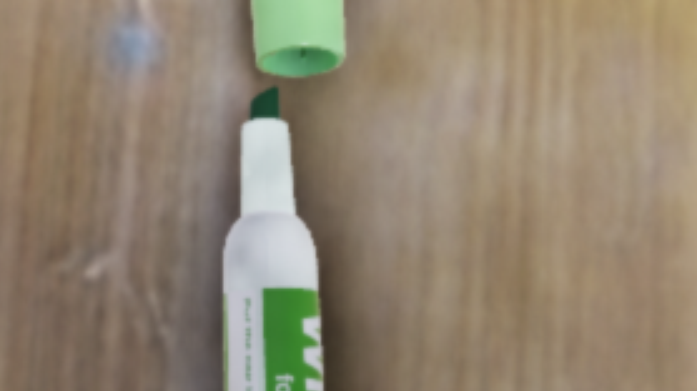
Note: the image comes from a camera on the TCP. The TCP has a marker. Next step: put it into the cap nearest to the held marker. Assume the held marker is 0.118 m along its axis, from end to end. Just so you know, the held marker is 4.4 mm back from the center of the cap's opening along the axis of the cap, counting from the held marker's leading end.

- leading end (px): [268, 87]
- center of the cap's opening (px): [300, 62]
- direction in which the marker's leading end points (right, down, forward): [-0.03, -0.99, 0.10]
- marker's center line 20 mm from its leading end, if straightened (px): [274, 199]
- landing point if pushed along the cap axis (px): [267, 62]
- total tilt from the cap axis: 1°
